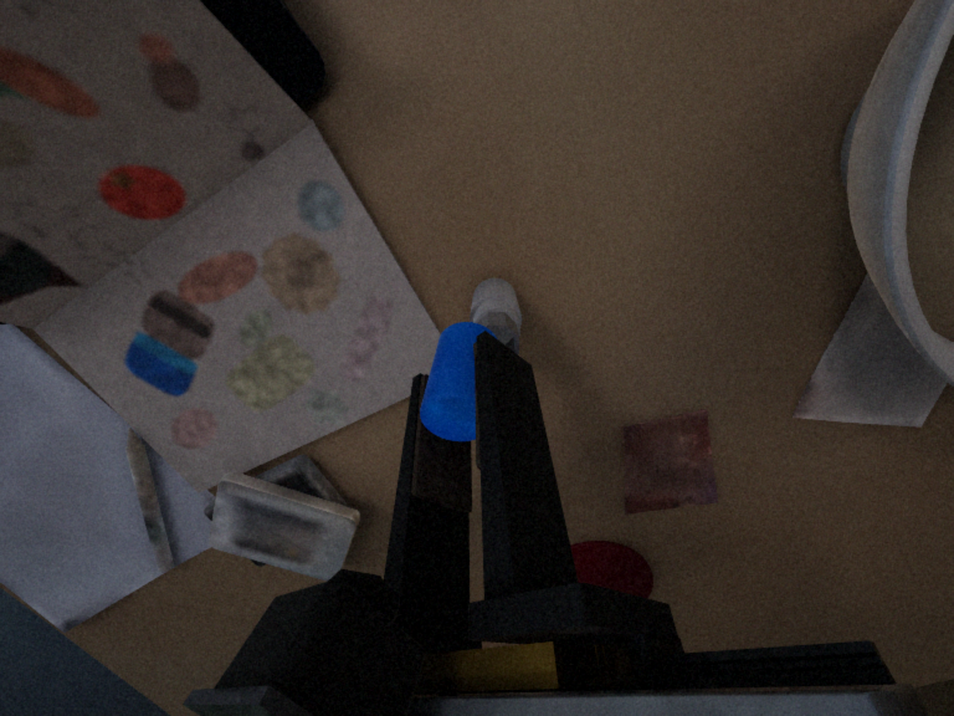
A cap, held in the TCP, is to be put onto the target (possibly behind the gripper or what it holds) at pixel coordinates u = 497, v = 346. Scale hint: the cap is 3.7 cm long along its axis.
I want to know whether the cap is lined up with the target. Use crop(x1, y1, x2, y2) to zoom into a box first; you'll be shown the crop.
crop(370, 280, 550, 460)
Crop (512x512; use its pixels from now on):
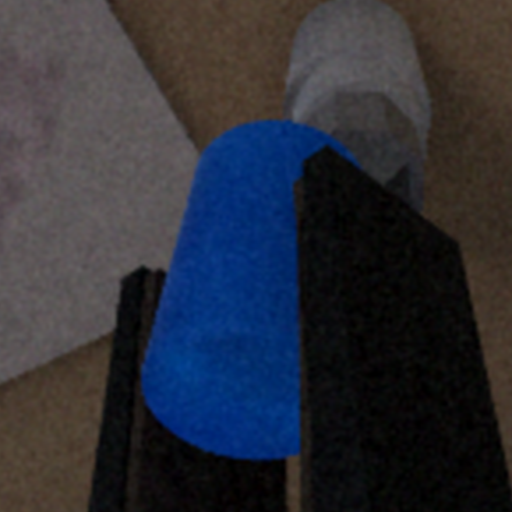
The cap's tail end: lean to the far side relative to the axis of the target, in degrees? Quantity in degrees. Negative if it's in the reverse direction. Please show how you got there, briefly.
If it were straight, the cap would be seen about 21° from end-on
It's seen about 41° from end-on
Its tail end leans 41 - 21 = 20° to the far side, so its leading end points to the near side
Answer: +20
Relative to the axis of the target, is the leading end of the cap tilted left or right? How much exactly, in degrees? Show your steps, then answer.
Leading end at [281, 188]
30 mm back along its center line: [251, 353]
If it were straight, that would be at [269, 281]
The difference has a component of 17.8 px left
At about 8.66 px/mm, that's 17.8 / 8.66 = 2.1 mm
Its tail end leans asin(2.1 / 30) = 4° that way, so its leading end points right
Answer: 4° right
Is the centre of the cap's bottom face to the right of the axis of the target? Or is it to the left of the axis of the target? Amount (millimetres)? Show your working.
Leading end at [281, 188], target at [361, 188]
Gap along the axis ≈ 4.8 mm
Pushed straight on, it lands at [282, 177]
Its miss has a component of 79.4 px left
Scale that way ≈ 7.05 px/mm
Offset = 79.4 / 7.05 = 11.3 mm
Answer: 11.3 mm left
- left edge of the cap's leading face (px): [194, 182]
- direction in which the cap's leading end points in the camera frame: [0.10, -0.67, 0.74]
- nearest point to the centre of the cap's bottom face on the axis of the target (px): [362, 200]
